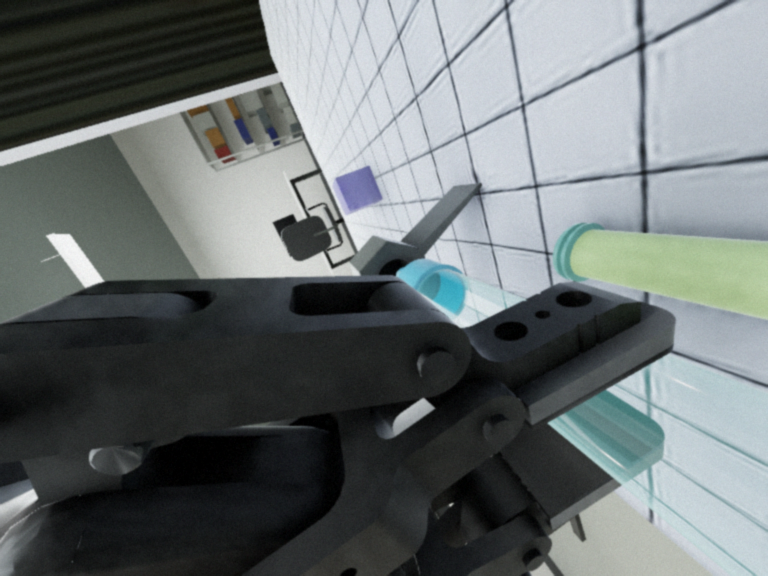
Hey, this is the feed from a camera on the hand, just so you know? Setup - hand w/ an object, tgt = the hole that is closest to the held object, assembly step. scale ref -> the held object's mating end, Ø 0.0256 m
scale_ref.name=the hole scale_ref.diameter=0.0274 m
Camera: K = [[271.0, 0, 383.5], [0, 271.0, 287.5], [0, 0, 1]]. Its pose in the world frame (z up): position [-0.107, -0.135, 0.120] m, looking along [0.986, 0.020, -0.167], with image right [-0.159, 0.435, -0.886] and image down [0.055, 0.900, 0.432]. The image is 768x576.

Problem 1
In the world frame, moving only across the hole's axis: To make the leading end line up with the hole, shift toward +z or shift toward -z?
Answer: +z

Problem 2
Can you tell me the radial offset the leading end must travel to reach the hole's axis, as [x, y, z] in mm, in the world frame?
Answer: [0.8, 1.9, 4.0]

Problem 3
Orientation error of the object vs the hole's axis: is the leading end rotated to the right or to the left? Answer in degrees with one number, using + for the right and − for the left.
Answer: -1

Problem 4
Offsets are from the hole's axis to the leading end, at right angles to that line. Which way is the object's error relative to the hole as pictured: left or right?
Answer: Right

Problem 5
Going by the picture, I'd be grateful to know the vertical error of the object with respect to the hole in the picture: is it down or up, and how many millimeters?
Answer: Up, 3.3 mm

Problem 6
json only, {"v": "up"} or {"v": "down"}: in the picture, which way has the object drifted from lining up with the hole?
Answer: {"v": "up"}

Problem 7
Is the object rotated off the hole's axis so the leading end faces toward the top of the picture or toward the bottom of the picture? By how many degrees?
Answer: 1° down
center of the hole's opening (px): (397, 279)
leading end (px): (403, 275)
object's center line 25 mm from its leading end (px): (420, 285)
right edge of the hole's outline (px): (415, 277)
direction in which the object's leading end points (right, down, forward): [-0.33, -0.27, 0.90]
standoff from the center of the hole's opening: 0.41 cm
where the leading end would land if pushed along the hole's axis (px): (401, 273)
